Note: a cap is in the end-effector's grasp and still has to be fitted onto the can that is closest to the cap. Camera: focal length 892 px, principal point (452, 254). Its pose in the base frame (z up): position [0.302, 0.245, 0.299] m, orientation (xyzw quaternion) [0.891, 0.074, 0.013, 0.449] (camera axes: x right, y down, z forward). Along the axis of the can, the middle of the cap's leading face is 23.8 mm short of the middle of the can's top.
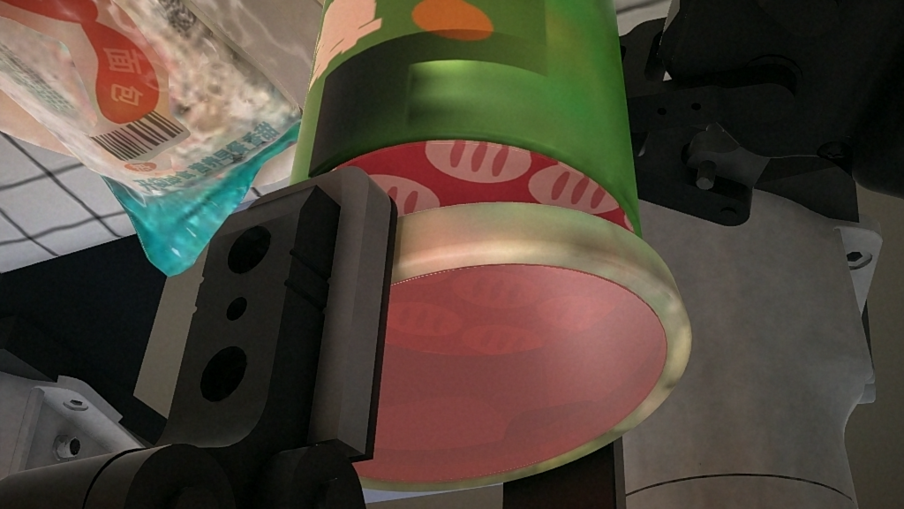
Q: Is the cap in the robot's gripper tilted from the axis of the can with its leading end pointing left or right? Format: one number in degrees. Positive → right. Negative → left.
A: -11
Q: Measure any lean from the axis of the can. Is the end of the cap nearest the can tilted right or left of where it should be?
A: left
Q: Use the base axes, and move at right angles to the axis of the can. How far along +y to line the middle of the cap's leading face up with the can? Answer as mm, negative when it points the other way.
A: -9.9
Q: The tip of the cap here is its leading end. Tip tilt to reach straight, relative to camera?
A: 3° toward the camera.
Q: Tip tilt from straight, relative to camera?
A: 3° away from the camera.
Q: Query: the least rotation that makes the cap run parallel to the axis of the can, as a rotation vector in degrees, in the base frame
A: [4, -10, 0]
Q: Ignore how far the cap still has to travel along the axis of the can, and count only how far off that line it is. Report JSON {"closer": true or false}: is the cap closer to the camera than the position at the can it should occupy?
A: {"closer": true}
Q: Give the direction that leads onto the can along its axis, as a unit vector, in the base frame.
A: [0.00, 0.00, -1.00]
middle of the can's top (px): (460, 266)
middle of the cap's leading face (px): (462, 349)
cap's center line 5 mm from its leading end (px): (467, 375)
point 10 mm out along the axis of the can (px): (458, 311)
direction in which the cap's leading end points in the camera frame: [-0.14, -0.77, 0.63]
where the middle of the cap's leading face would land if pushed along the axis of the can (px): (467, 234)
